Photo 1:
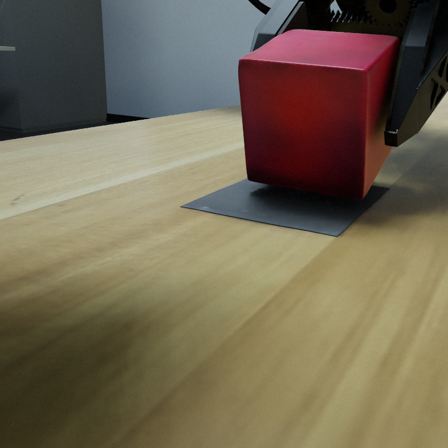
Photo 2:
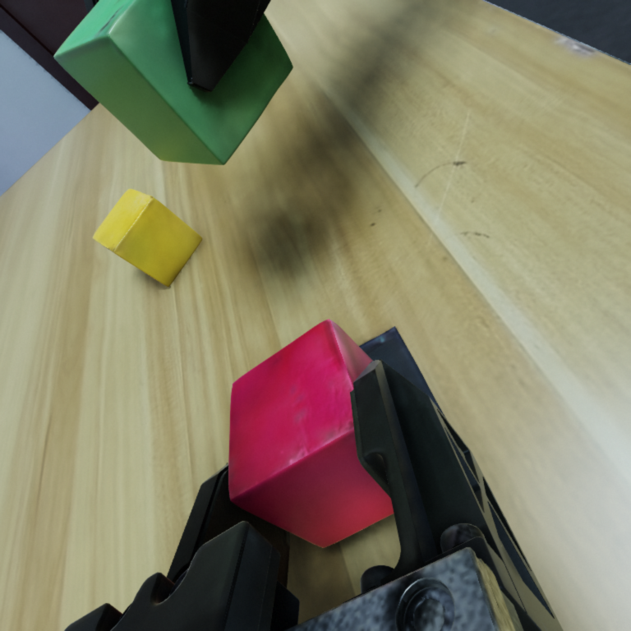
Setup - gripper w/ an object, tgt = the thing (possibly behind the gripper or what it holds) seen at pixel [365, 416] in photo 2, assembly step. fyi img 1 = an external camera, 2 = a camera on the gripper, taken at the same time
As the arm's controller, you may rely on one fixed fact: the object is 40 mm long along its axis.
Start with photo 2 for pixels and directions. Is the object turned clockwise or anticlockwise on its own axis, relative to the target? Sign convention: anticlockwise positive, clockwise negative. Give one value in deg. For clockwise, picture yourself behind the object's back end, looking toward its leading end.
1
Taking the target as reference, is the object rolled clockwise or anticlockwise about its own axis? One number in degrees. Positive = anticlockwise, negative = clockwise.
1
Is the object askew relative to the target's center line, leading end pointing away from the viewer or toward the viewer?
toward
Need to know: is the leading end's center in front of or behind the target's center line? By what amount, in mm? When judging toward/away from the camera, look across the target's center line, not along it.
10.6 mm in front
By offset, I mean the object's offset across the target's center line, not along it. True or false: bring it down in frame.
False
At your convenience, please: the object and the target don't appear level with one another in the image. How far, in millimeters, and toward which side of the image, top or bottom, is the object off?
Toward the bottom, 13.0 mm
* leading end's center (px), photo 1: (324, 163)
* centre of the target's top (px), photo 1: (294, 196)
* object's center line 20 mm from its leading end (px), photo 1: (323, 108)
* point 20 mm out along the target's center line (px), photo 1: (296, 134)
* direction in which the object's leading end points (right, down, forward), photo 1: [0.02, 0.87, 0.49]
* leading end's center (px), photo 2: (363, 460)
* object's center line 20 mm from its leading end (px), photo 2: (328, 432)
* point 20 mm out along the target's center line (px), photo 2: (339, 399)
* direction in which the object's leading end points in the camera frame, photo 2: [0.58, 0.60, 0.54]
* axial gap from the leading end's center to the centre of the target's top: 8.2 mm
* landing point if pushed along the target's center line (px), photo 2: (374, 464)
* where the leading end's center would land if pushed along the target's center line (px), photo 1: (323, 186)
